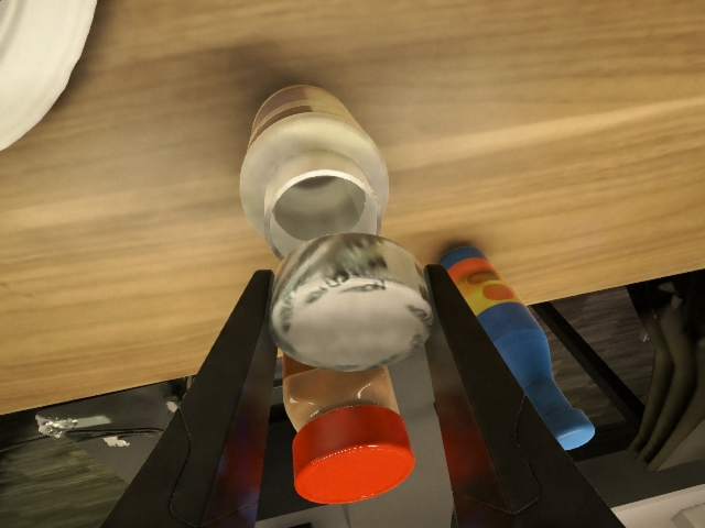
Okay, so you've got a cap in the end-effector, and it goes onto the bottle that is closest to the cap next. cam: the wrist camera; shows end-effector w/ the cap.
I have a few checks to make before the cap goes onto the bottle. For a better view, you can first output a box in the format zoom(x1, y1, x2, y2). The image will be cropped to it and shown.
zoom(220, 120, 470, 370)
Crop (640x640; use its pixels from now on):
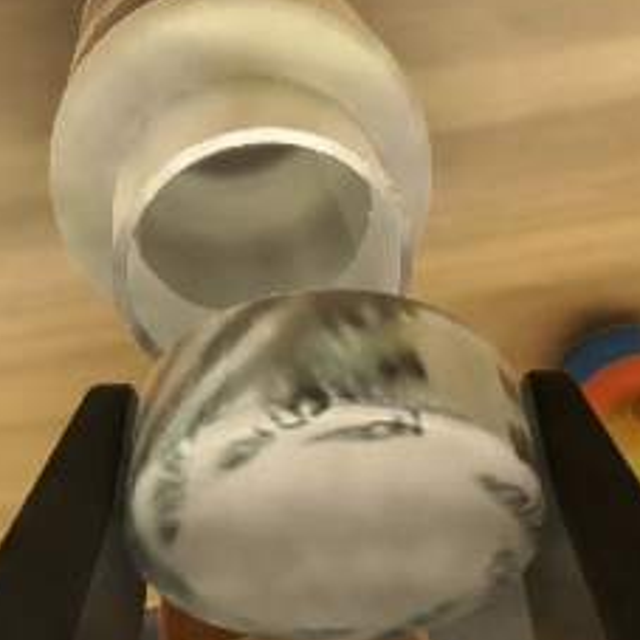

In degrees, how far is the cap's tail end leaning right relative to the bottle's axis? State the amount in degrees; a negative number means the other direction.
-9

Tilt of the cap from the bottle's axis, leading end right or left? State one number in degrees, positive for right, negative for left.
9

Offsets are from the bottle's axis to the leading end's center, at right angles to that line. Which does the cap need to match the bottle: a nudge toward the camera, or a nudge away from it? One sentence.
It needs a nudge toward the camera.

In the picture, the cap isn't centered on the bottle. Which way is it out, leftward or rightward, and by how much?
Rightward, 3 mm

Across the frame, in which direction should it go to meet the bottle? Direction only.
left

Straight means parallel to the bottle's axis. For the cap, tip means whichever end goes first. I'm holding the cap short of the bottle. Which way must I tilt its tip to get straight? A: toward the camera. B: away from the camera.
B

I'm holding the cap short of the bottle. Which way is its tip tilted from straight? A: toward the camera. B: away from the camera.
A
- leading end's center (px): [329, 417]
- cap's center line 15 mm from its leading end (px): [334, 539]
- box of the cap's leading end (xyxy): [145, 277, 509, 520]
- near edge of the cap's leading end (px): [292, 280]
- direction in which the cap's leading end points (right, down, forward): [-0.04, -0.72, 0.69]
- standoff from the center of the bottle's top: 7 mm
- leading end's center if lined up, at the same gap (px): [275, 311]
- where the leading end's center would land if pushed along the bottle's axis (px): [318, 378]
